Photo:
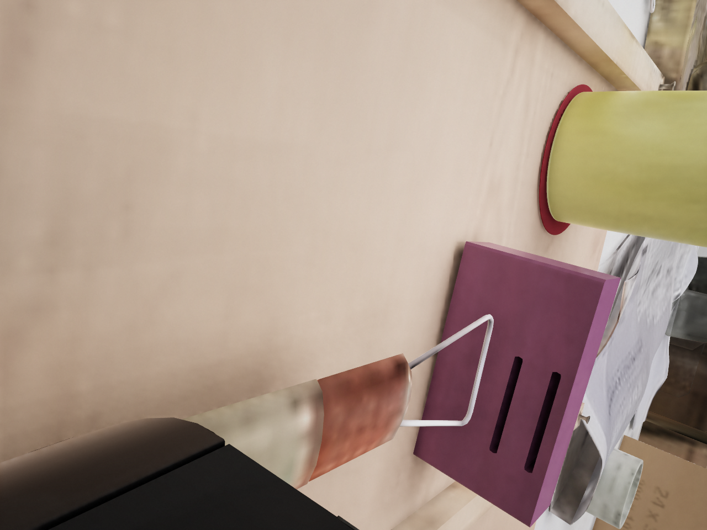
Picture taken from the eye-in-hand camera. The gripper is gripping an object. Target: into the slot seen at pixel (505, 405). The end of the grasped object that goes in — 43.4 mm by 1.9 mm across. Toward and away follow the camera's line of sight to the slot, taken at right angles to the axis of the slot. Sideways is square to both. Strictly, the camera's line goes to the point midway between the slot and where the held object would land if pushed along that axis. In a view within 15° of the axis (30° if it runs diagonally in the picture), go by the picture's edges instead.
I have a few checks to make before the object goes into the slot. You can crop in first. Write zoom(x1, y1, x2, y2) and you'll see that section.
zoom(270, 80, 690, 500)
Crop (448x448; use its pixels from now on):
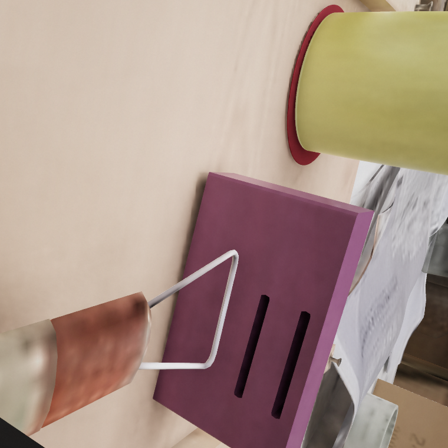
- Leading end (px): (225, 307)
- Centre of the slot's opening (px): (251, 347)
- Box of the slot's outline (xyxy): [233, 293, 270, 399]
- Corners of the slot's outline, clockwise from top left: (261, 293), (270, 296), (241, 399), (233, 394)
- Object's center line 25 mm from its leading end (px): (186, 324)
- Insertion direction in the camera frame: [0.65, -0.01, 0.76]
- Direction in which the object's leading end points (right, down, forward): [0.67, -0.05, 0.74]

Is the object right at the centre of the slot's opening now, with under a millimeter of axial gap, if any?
No
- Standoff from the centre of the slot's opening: 34.5 mm
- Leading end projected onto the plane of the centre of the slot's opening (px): (265, 292)

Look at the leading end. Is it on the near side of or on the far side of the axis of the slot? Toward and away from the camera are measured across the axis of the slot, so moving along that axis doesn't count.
Near side

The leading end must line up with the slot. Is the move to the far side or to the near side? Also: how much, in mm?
Far side, 16.7 mm

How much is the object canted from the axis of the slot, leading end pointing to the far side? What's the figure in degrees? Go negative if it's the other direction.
-2.9

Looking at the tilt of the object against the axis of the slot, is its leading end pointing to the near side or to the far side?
Near side

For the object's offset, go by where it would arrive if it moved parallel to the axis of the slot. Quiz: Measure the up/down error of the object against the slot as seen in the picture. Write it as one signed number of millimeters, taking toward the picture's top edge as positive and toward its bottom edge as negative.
+16.3 mm

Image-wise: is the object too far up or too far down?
Too far up

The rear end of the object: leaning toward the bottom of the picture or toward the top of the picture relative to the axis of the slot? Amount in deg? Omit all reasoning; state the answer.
Down, 0.9°
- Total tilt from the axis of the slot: 3.1°
